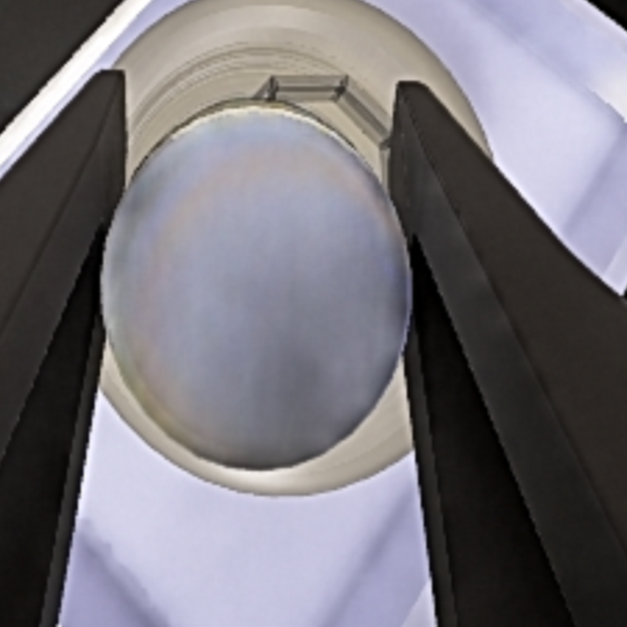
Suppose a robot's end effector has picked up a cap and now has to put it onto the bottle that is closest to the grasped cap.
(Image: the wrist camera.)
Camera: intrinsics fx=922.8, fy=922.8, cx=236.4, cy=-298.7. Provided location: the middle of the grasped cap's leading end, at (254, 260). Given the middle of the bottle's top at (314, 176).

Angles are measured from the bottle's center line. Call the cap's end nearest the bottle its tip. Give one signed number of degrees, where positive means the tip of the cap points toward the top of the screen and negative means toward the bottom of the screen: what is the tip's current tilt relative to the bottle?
4
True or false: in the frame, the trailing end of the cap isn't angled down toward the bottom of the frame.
False
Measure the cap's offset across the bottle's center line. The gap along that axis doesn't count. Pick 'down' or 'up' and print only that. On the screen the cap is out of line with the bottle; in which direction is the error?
down
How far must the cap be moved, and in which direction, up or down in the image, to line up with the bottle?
8.9 mm up
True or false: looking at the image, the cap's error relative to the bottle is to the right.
False
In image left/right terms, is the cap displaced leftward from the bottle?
Yes
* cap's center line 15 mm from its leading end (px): (255, 274)
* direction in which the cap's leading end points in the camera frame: [0.01, 0.45, 0.89]
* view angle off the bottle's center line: 6 deg
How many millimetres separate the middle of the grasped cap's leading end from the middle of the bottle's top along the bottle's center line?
Hard to tell when looking along the axis: probably 5 to 19 mm. A side view would help.
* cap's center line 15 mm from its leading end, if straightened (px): (258, 261)
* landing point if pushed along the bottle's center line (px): (252, 260)
